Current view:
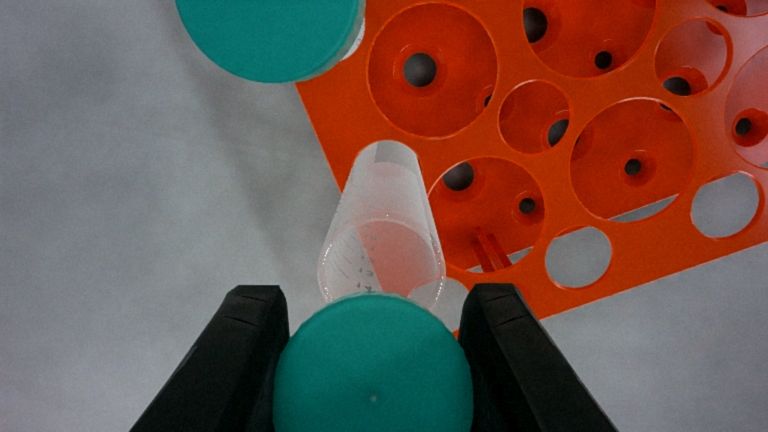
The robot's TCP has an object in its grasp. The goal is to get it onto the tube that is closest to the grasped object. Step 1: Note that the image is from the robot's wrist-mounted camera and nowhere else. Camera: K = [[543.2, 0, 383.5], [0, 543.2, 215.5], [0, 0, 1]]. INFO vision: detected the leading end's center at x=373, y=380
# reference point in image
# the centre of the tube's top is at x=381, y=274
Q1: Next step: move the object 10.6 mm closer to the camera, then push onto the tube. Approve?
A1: Not yet. Swing the object's tail end 23 degrees farther from the camera, pivoting on its leading end. Then make that move, and slide it straight on.
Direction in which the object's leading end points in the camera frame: [-0.01, 0.12, 0.99]
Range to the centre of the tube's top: 7.0 cm
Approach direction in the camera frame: [0.01, -0.27, 0.96]
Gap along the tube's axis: 7.6 mm
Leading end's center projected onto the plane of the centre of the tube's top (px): x=375, y=348
